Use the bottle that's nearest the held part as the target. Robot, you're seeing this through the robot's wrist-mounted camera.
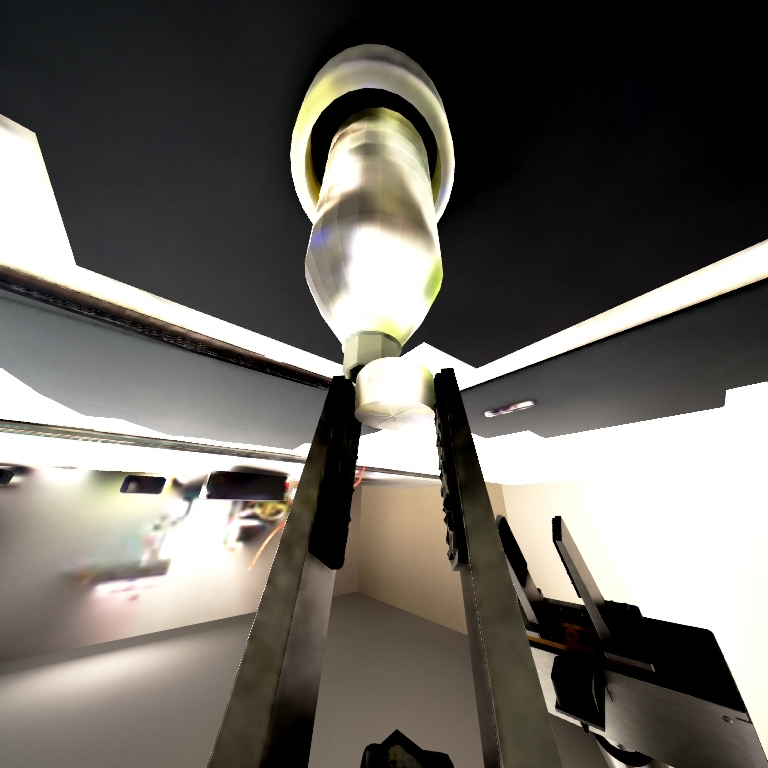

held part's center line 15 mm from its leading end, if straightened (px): (395, 413)
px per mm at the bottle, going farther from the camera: 1.2
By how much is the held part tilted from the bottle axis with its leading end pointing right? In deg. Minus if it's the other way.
+1
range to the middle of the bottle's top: 10.4 cm
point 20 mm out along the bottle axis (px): (369, 423)
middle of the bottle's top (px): (371, 376)
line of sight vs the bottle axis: 62°
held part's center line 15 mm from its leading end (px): (394, 413)
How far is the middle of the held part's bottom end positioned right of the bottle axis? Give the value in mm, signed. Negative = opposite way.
+9.4
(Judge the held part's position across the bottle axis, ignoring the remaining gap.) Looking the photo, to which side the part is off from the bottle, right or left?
Right
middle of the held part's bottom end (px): (395, 376)
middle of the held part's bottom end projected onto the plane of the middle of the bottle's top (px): (394, 368)
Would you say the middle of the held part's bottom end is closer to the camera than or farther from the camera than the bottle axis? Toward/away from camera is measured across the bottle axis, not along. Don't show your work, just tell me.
closer
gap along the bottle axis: 3.4 mm
